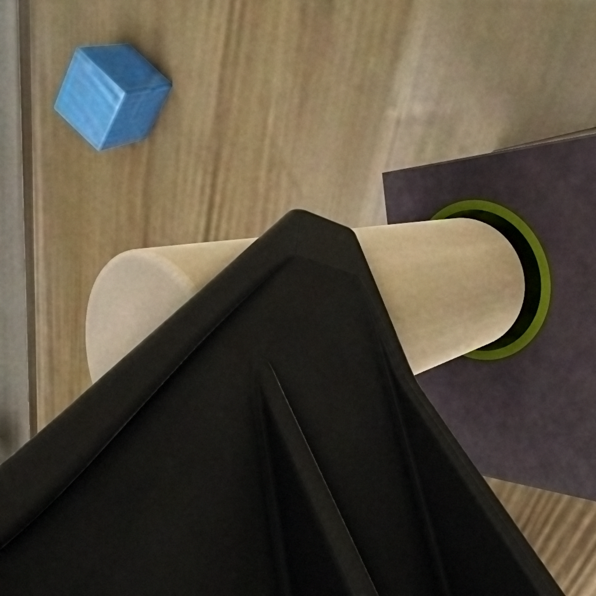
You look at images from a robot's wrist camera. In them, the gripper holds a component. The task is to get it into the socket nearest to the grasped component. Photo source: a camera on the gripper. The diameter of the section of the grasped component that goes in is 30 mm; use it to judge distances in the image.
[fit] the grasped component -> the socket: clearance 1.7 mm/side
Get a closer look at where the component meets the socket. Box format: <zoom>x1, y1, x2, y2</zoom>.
<zoom>316, 120, 596, 400</zoom>
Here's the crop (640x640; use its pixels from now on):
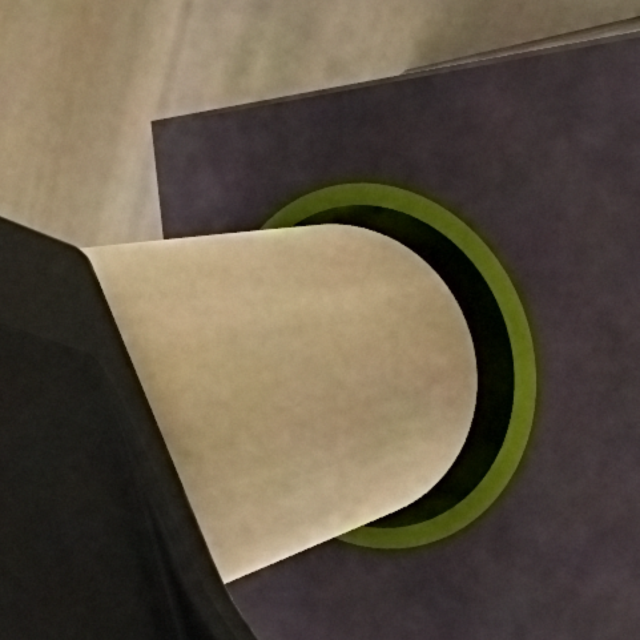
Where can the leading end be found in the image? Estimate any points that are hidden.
(337, 372)
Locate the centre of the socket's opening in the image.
(362, 368)
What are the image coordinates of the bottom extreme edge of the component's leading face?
(377, 515)
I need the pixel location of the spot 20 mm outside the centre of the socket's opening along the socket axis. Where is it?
(244, 399)
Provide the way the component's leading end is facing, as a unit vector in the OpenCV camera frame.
[0.66, -0.14, 0.74]
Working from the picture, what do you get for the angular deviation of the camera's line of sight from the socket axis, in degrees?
34°
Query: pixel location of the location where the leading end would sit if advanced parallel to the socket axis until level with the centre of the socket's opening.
(360, 366)
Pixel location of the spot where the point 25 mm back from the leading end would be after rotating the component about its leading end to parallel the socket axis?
(180, 413)
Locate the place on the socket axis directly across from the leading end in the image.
(339, 374)
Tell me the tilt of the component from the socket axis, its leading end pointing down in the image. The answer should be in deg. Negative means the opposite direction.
0
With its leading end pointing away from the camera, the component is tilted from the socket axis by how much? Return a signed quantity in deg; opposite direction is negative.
6
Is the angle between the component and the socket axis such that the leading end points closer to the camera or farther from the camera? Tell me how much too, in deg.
farther, 6°
